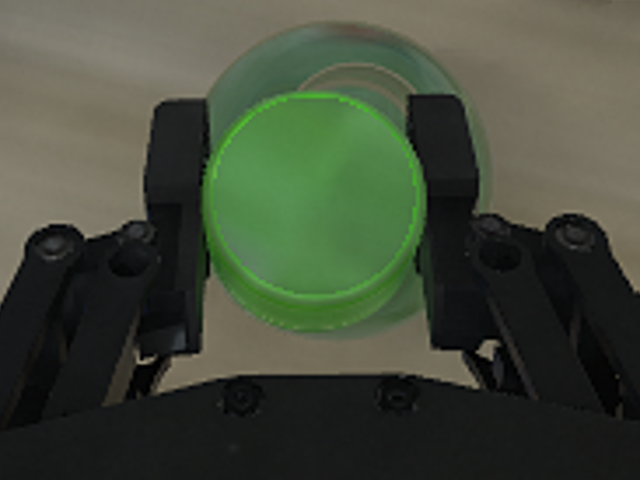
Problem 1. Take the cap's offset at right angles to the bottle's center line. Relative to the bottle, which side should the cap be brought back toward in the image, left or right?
Right
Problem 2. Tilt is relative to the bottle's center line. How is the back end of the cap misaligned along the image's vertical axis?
Tilted up
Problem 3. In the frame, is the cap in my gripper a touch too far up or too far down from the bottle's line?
down
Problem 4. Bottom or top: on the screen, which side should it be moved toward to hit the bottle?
top
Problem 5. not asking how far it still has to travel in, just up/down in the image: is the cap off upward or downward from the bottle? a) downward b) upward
a
